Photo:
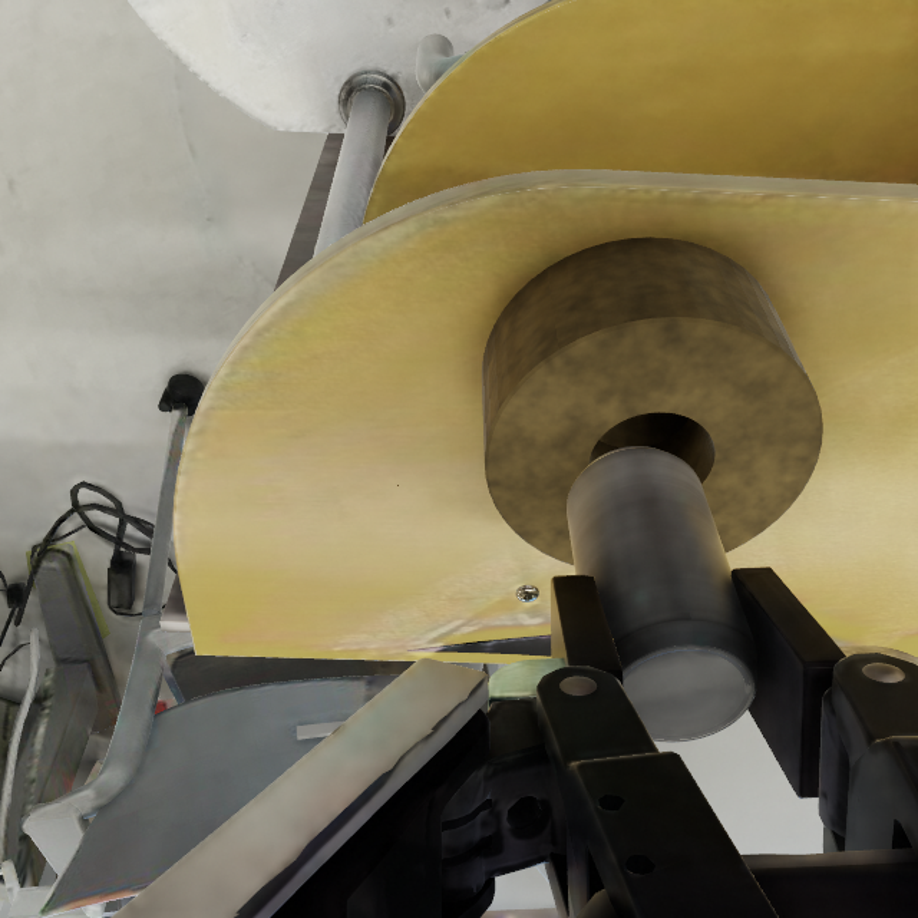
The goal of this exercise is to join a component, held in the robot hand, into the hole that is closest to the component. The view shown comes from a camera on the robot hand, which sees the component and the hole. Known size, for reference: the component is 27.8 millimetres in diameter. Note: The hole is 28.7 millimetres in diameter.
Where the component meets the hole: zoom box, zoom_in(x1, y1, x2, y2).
zoom_in(330, 280, 900, 850)
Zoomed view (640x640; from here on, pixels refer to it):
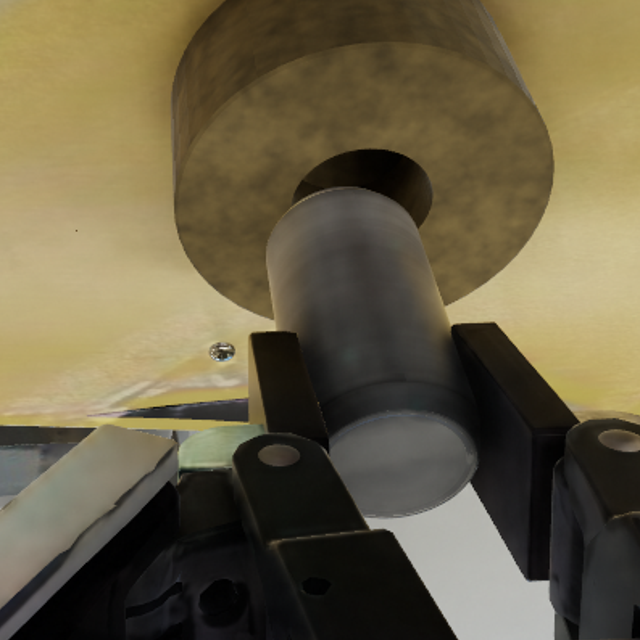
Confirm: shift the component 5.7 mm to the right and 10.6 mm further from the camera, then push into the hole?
Not yet. Tilt the component's rear end 4.6 deg further from the camera, pivoting on its leading end. Then make that move, and push it straight in.
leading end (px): (339,238)
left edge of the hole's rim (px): (292,219)
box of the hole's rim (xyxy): [291, 148, 432, 255]
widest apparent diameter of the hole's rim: 143 px
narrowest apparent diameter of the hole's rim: 104 px
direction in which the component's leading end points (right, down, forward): [0.00, -0.58, 0.81]
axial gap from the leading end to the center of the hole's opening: 19.8 mm
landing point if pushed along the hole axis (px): (324,171)
